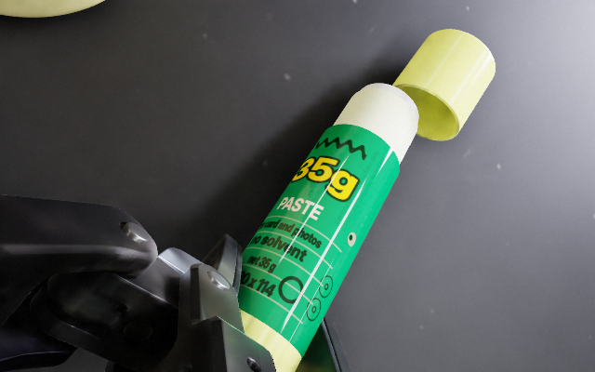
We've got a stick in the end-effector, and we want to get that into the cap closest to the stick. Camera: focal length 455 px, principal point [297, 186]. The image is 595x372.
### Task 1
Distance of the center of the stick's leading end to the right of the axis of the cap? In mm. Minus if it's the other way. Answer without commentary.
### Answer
-11.4
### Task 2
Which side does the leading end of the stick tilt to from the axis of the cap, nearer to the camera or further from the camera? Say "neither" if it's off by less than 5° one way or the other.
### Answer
further
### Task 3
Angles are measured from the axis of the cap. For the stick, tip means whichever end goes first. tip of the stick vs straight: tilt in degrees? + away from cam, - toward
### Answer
+12.2°
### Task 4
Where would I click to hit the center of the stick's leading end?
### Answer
[387, 109]
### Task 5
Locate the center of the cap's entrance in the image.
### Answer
[421, 113]
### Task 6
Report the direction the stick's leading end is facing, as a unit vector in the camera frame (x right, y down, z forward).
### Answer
[0.48, -0.73, 0.48]
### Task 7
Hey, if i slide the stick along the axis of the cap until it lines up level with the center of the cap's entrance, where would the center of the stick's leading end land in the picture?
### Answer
[395, 97]
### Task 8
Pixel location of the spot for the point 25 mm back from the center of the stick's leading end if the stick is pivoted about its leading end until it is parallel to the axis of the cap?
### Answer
[351, 159]
